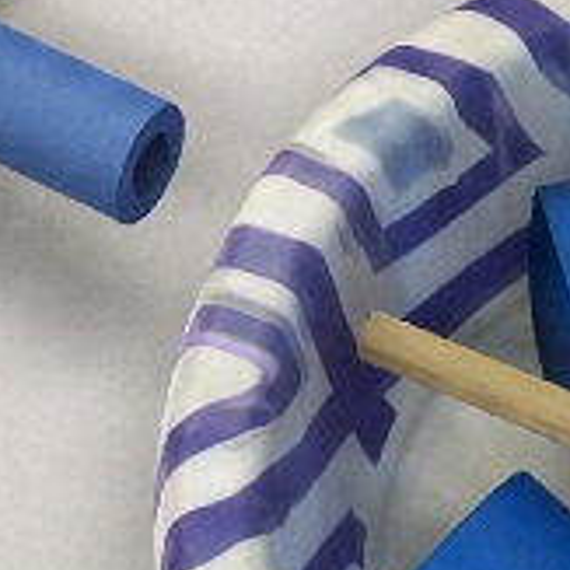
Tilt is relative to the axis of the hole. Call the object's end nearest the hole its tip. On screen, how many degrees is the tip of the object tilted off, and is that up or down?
3°, down
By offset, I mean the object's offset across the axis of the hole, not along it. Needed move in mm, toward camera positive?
3.1 mm
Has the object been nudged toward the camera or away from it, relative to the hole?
Away from it
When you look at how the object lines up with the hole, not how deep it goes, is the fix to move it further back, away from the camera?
No
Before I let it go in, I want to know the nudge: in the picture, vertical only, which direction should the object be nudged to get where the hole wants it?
Up
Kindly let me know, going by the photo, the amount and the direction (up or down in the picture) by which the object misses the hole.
Down, 6.8 mm
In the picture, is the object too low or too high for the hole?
It's too low in the picture.
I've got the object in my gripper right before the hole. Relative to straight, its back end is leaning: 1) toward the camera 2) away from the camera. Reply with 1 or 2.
1
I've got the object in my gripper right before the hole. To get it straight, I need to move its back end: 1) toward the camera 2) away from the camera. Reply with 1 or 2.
2
